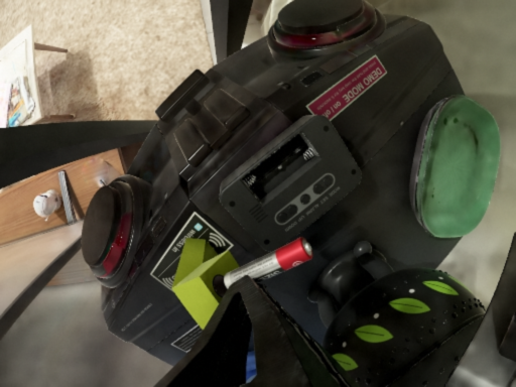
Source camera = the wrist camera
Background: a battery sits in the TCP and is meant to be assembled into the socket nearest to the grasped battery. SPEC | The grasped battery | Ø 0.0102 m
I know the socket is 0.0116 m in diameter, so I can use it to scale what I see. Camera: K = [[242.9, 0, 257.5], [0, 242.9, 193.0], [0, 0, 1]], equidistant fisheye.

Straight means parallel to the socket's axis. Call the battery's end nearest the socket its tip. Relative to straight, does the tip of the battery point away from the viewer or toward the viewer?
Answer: toward

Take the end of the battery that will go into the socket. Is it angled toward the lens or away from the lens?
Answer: Toward the lens

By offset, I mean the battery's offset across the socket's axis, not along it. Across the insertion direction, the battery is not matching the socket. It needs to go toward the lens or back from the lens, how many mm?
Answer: Back from the lens, 3 mm.

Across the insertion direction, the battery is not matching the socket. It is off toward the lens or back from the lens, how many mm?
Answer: Toward the lens, 3 mm.

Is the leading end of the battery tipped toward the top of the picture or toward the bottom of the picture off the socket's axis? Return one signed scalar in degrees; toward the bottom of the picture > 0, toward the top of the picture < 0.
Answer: 0

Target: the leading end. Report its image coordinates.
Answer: (230, 282)

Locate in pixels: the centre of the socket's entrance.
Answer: (221, 286)

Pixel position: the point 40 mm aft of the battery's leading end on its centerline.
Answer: (300, 250)

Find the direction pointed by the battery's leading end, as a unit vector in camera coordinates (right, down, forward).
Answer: [-0.79, 0.50, 0.36]

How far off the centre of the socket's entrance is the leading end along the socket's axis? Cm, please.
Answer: 0.9 cm

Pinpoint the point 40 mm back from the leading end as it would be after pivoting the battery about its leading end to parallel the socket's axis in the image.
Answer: (299, 251)

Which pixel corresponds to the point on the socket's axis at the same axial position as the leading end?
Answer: (233, 281)

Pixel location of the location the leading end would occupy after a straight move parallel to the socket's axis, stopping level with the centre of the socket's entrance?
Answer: (218, 287)
